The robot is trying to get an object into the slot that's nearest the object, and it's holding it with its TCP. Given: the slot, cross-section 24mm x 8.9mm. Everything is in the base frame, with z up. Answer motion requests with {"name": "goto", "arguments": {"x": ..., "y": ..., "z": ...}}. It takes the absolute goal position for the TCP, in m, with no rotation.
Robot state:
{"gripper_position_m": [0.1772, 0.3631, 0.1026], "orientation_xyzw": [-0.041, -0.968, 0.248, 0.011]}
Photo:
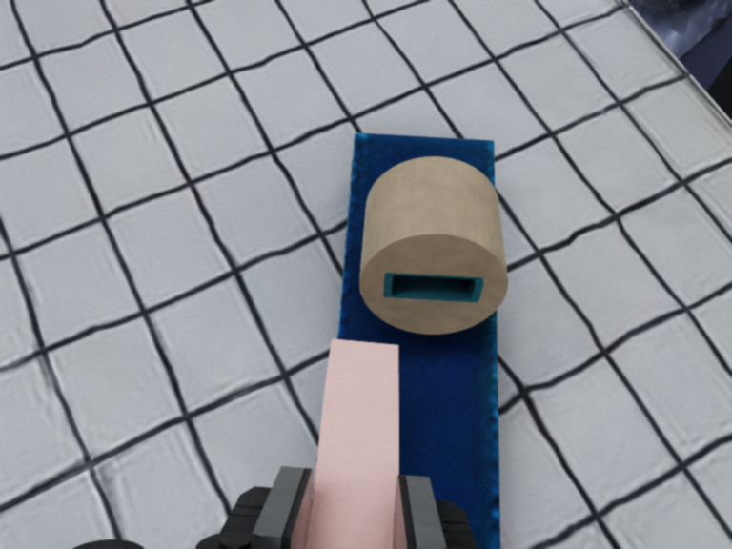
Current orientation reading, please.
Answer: [-0.041, -0.968, 0.248, 0.011]
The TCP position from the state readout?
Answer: [0.1772, 0.3631, 0.1026]
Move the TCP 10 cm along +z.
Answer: {"name": "goto", "arguments": {"x": 0.1772, "y": 0.3631, "z": 0.2026}}
